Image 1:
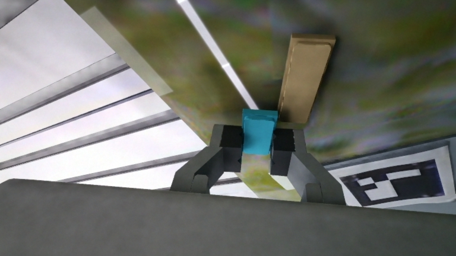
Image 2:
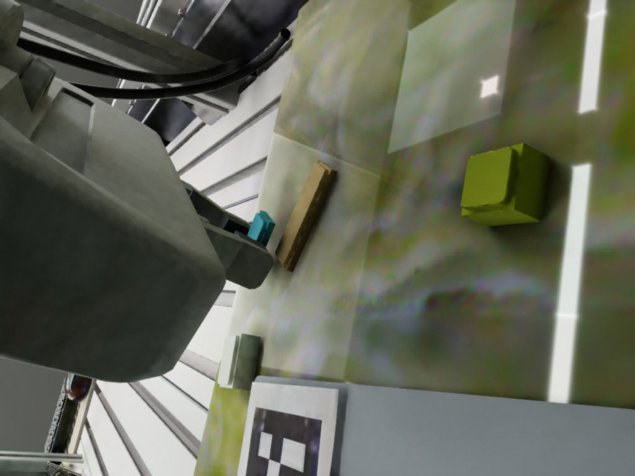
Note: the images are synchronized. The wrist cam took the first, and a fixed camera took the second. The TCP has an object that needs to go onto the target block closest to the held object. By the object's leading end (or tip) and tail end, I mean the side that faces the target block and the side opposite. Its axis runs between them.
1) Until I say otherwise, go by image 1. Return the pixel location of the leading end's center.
(257, 130)
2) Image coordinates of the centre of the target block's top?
(301, 89)
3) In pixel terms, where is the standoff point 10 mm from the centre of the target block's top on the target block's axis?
(302, 107)
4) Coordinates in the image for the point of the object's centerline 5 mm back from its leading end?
(257, 138)
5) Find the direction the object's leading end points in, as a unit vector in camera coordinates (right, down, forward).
[0.10, -0.80, 0.60]
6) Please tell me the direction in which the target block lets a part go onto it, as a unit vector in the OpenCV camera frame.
[0.12, -0.79, 0.60]
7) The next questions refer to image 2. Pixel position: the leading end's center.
(258, 248)
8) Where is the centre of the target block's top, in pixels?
(298, 213)
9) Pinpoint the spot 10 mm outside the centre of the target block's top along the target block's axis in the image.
(278, 206)
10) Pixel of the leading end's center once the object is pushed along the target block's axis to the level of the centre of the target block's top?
(266, 250)
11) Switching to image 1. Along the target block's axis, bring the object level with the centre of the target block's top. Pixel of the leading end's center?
(258, 123)
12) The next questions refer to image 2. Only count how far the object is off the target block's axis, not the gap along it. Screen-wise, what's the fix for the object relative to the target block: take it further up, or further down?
Take it further up on the screen.
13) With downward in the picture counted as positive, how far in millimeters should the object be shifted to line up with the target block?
-20.1 mm
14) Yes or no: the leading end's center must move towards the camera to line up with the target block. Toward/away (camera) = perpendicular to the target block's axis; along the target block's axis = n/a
yes
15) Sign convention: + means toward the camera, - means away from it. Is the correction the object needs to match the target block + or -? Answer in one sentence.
The correction is +.
